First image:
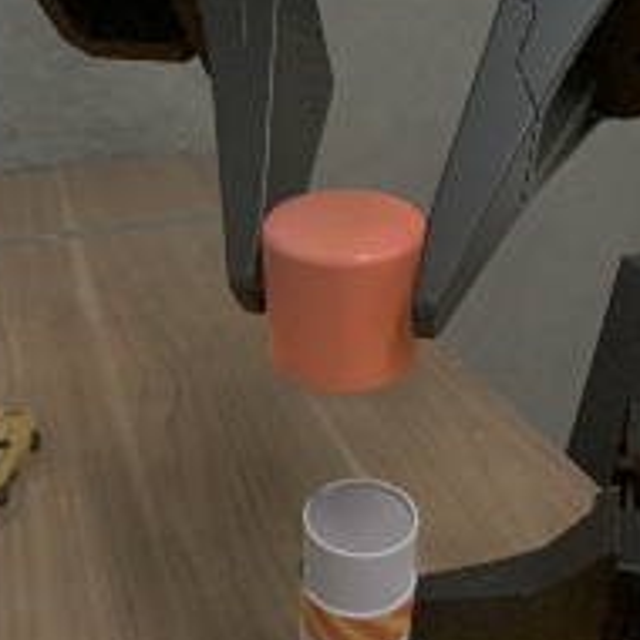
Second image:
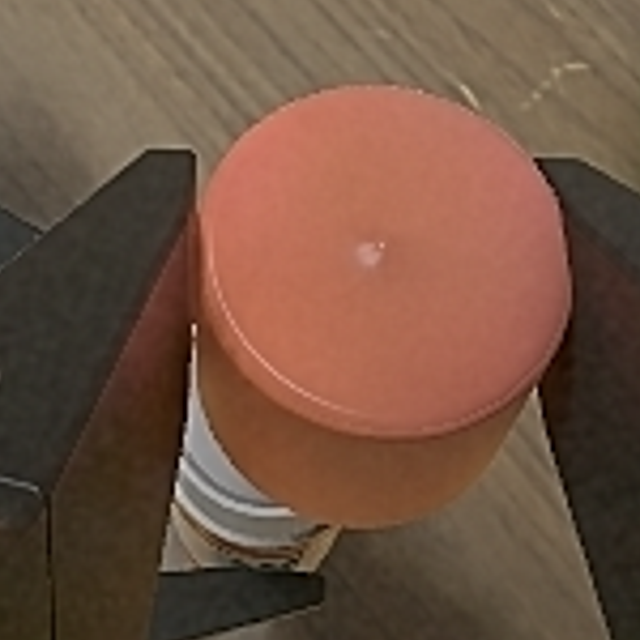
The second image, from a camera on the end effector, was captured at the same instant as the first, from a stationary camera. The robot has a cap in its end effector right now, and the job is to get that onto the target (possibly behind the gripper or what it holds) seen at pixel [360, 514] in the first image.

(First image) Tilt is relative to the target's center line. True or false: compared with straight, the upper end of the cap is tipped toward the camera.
True

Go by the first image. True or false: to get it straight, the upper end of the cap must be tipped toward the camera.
False

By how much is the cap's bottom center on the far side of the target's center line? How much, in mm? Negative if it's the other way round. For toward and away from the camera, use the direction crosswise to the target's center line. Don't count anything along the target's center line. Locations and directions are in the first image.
5.6

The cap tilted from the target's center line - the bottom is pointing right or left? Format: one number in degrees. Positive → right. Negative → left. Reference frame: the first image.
1

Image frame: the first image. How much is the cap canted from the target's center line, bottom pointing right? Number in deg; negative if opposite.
1

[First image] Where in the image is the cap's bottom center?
(343, 348)

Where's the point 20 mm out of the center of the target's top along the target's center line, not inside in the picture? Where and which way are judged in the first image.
(365, 439)

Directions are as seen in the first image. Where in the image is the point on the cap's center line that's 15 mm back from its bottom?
(343, 275)

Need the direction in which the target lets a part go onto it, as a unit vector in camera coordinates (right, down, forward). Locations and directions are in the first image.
[-0.01, 0.79, 0.62]

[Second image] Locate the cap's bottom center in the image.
(354, 362)

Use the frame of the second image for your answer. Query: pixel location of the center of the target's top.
(270, 401)

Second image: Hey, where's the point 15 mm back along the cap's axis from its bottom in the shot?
(371, 296)

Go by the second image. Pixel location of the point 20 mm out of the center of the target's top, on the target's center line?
(277, 357)

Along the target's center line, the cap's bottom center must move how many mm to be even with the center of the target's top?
36.9 mm

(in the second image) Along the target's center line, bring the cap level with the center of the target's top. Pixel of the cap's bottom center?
(324, 442)

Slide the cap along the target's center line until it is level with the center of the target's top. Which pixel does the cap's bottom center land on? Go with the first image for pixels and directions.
(339, 496)
